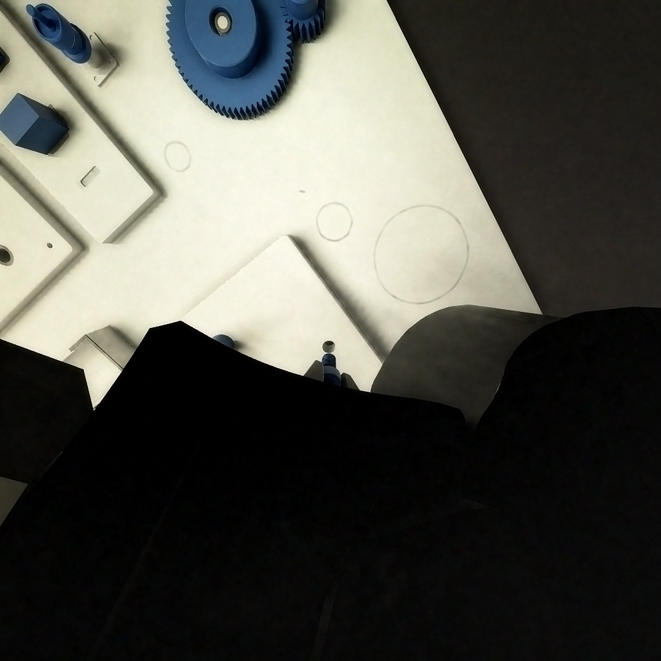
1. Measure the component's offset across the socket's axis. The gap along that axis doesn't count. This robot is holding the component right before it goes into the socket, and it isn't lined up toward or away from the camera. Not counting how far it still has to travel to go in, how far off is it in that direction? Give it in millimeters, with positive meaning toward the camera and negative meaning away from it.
+3.4 mm

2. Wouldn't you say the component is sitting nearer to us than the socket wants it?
Yes

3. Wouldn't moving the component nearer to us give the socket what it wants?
No
